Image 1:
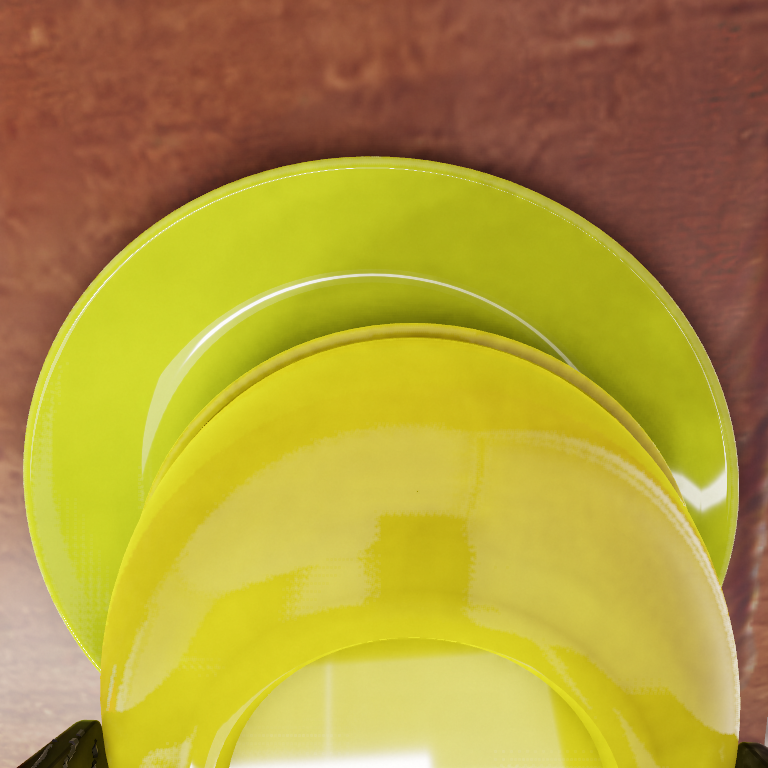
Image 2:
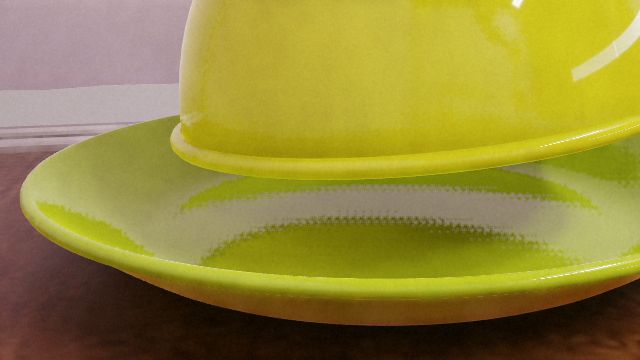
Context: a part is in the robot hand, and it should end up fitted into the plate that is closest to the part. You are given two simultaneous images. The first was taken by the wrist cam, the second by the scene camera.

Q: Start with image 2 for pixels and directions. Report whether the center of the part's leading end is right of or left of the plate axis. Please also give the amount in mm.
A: 9.0 mm right
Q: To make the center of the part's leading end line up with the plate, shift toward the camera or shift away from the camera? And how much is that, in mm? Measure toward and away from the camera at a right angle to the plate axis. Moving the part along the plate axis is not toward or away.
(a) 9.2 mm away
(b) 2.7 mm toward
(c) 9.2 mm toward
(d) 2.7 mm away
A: c
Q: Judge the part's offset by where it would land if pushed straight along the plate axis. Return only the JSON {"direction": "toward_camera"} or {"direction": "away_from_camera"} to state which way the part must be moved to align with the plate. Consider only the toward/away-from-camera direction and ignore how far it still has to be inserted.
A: {"direction": "toward_camera"}
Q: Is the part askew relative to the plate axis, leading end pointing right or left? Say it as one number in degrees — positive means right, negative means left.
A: 5
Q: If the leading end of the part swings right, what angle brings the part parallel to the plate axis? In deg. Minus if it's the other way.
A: -5
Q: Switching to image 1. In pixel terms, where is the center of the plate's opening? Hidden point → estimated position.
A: x=371, y=537
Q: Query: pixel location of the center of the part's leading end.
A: x=410, y=599
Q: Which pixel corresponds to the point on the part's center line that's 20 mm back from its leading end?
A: x=411, y=665
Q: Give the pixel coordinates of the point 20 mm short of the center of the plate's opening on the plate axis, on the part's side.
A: x=364, y=597
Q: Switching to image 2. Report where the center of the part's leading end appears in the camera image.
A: x=422, y=112
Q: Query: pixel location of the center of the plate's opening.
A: x=382, y=154
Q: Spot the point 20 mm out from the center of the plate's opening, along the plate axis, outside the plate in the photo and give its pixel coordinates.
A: x=382, y=65
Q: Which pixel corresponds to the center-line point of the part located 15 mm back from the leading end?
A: x=416, y=47
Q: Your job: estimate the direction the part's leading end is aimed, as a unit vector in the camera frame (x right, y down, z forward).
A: [0.12, 0.96, 0.25]
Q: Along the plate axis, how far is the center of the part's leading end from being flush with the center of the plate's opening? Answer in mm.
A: 7.7 mm
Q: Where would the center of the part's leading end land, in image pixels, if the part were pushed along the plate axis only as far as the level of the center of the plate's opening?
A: x=422, y=144
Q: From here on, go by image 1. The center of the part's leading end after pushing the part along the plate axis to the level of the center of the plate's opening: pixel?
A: x=410, y=577
